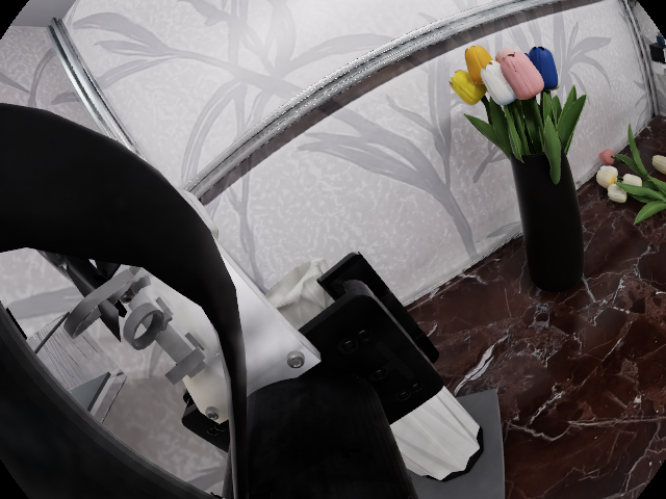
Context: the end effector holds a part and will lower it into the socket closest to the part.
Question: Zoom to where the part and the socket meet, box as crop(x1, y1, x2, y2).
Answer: crop(180, 149, 530, 499)
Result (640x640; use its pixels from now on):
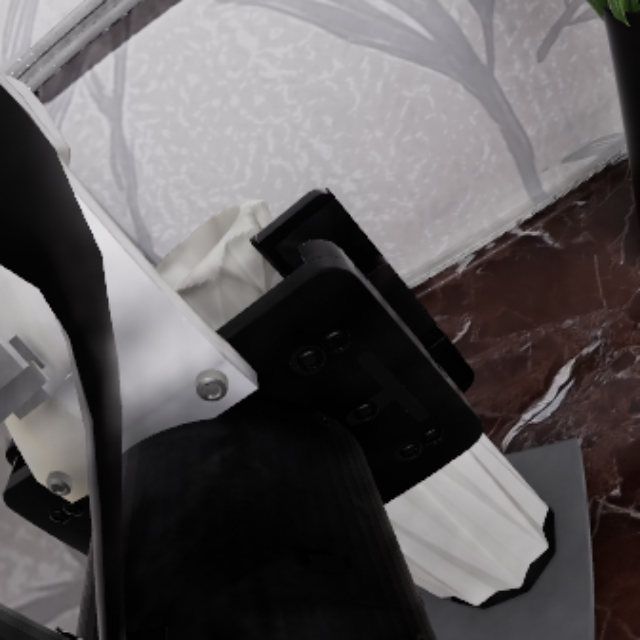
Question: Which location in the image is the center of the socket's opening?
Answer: (486, 542)
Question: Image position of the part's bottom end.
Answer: (485, 542)
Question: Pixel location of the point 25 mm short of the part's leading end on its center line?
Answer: (467, 528)
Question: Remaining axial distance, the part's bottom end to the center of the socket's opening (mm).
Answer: Hard to tell from this far: roughly 9 to 44 mm. A closer look would settle it.
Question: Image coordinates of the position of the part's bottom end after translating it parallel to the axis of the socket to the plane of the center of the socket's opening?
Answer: (492, 547)
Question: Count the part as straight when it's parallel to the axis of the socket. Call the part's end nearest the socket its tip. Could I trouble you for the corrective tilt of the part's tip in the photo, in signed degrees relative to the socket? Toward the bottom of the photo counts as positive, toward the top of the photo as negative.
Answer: -12°
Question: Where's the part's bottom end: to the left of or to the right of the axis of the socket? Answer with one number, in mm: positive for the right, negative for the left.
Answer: 2.8
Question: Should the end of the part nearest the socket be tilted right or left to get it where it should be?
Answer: left
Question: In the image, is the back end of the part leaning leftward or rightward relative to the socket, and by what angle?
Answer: Leftward, 7°
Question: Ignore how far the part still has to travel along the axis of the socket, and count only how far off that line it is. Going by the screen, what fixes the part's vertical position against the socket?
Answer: Bring it higher
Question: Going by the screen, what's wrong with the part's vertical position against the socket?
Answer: It's low
